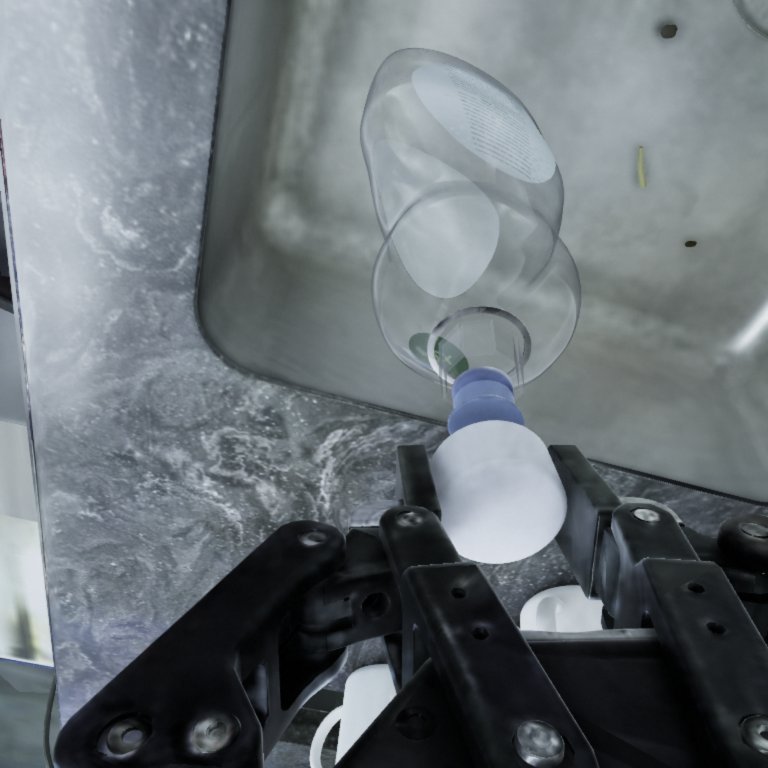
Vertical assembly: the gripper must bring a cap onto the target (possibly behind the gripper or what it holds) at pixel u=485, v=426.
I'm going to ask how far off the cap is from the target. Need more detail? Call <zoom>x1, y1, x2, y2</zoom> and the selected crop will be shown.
<zoom>370, 380, 610, 620</zoom>
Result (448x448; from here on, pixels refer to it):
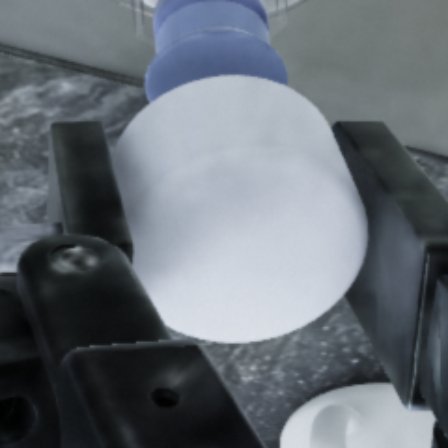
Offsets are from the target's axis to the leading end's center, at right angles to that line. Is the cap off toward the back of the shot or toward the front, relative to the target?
Toward the back
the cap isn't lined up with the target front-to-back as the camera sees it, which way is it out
back, away from the camera
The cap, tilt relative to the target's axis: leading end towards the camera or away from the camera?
Away
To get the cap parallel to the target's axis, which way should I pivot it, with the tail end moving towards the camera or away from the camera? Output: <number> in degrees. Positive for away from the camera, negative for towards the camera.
12.7
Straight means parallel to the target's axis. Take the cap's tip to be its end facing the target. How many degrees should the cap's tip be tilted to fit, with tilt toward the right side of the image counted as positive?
7.1°
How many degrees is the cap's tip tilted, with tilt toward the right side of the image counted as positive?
-7.1°
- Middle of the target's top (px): (216, 86)
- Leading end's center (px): (222, 172)
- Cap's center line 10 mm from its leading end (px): (236, 217)
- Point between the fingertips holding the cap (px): (220, 180)
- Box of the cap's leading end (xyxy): [108, 74, 337, 262]
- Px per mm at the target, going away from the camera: 4.9
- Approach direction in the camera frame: [0.06, -0.66, 0.75]
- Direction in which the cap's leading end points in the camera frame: [-0.03, -0.46, 0.89]
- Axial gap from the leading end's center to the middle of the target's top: 12.9 mm
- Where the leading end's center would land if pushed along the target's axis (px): (216, 105)
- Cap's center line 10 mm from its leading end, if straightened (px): (227, 229)
